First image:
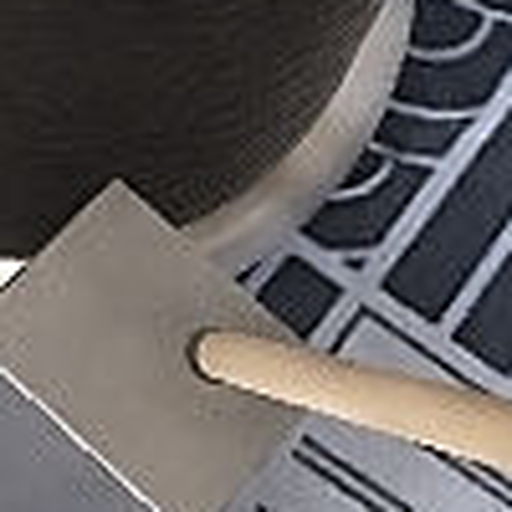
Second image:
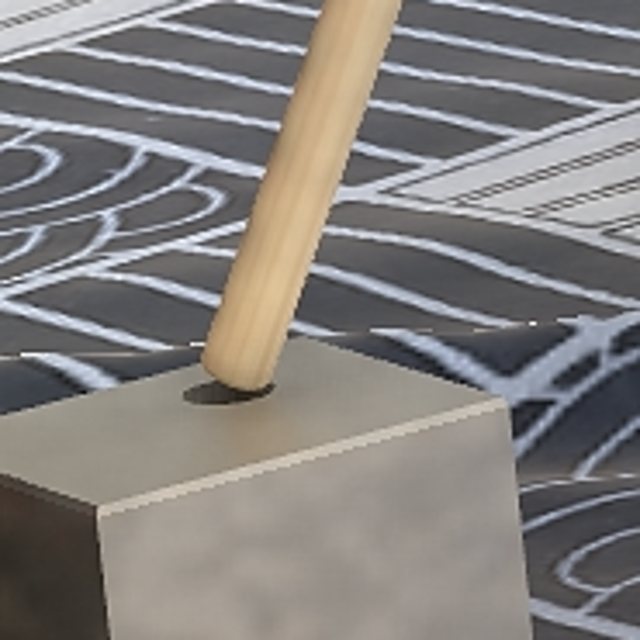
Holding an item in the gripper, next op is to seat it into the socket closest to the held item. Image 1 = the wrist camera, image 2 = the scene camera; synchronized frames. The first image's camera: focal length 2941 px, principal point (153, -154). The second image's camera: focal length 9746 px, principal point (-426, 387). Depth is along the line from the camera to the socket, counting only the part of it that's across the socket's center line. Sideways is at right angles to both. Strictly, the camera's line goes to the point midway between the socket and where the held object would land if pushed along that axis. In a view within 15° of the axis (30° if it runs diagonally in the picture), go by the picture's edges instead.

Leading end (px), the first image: (219, 354)
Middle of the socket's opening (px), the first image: (214, 354)
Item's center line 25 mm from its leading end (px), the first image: (271, 368)
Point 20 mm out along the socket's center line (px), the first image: (257, 277)
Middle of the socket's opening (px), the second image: (228, 391)
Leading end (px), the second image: (233, 376)
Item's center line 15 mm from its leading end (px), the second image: (302, 176)
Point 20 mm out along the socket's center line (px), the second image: (196, 101)
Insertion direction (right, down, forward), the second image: [0.12, 0.96, 0.25]
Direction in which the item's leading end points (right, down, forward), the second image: [-0.28, 0.88, 0.39]
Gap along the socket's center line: 1.0 mm
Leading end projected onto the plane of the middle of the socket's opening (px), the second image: (234, 390)
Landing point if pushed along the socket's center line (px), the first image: (217, 357)
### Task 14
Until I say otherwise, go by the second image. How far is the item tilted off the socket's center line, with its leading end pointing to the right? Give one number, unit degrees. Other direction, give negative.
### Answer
-23
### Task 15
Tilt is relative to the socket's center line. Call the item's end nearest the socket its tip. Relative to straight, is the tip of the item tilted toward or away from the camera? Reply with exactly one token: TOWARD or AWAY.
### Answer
AWAY
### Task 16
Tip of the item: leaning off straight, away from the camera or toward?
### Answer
Away
